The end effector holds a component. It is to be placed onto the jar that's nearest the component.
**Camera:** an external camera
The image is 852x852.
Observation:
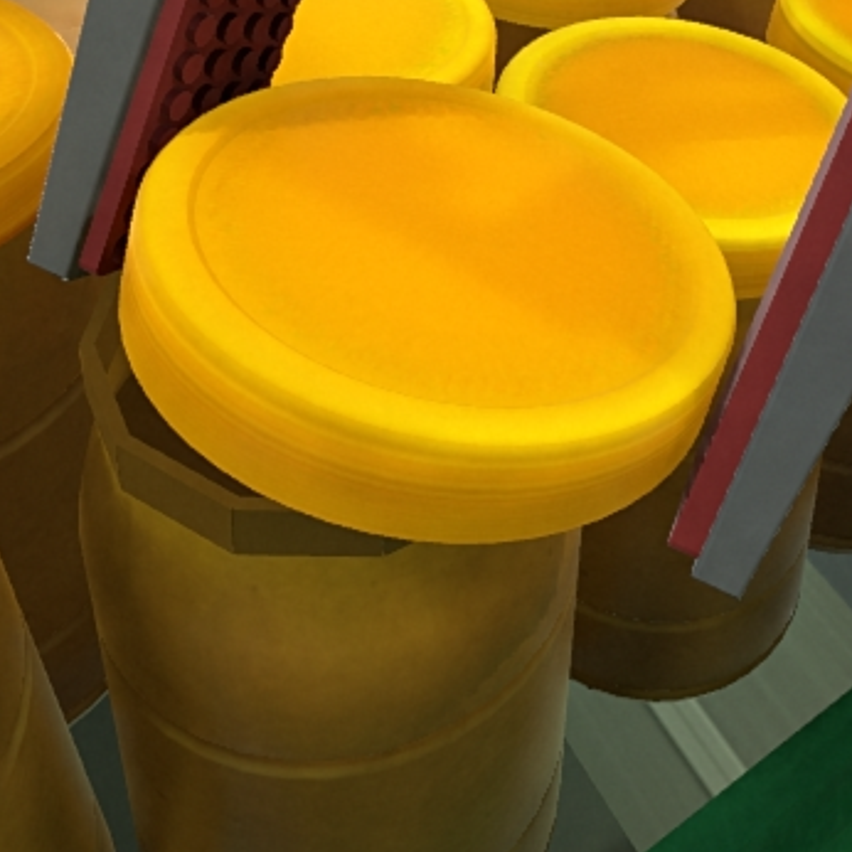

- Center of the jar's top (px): [345, 311]
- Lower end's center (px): [438, 302]
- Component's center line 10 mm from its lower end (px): [460, 224]
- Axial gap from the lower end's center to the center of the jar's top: 0.96 cm
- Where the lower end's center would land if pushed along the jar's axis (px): [432, 367]
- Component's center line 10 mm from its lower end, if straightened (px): [445, 228]
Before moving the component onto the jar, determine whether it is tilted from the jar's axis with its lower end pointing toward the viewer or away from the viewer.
Toward
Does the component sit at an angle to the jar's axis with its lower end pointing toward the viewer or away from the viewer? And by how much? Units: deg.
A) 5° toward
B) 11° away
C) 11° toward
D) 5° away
A
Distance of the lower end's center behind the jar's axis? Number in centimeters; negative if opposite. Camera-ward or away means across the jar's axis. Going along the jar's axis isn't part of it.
-0.80
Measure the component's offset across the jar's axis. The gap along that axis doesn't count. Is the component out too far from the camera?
No
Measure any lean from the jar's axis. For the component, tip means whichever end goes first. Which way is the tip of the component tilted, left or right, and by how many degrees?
Left, 8 degrees
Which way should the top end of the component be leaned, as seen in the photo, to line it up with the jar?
Left
